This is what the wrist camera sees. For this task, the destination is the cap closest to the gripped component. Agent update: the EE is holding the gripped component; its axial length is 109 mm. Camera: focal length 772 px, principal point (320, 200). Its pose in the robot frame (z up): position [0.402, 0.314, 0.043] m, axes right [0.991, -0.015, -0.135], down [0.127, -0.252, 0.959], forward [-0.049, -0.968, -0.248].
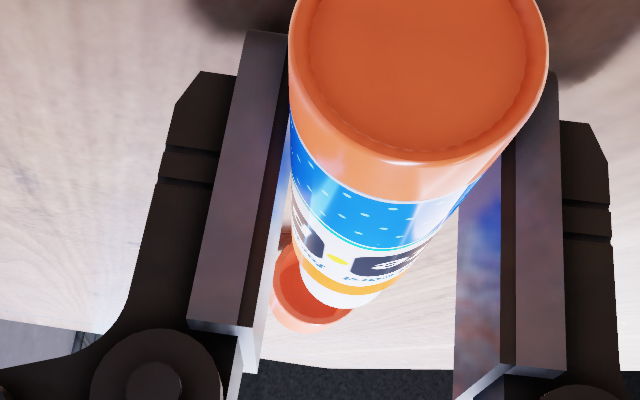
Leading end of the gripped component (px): (344, 263)
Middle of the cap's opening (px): (318, 278)
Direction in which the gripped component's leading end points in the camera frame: [-0.03, 0.26, 0.96]
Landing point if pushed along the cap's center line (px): (326, 284)

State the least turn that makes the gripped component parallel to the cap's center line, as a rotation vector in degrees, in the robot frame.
[1, 0, -4]

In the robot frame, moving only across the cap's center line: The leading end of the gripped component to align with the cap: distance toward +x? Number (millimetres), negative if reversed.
-2.4

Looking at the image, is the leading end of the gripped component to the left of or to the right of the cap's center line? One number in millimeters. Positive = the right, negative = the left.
2.3

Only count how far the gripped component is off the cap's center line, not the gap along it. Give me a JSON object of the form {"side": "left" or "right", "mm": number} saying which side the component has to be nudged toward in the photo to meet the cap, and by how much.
{"side": "left", "mm": 2.3}

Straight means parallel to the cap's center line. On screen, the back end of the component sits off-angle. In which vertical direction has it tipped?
Up

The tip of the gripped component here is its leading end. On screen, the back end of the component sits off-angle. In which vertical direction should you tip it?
Down

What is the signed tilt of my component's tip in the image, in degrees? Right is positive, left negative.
4°

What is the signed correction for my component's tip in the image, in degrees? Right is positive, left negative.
-4°

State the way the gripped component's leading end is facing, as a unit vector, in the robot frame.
[-0.04, -1.00, 0.02]

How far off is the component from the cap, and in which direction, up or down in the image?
1.4 mm down

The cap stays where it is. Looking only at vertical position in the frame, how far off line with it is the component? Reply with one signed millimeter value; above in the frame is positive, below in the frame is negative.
-1.4 mm

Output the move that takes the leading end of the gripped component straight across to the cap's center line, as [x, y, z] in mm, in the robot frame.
[-2.4, 0.3, -1.0]
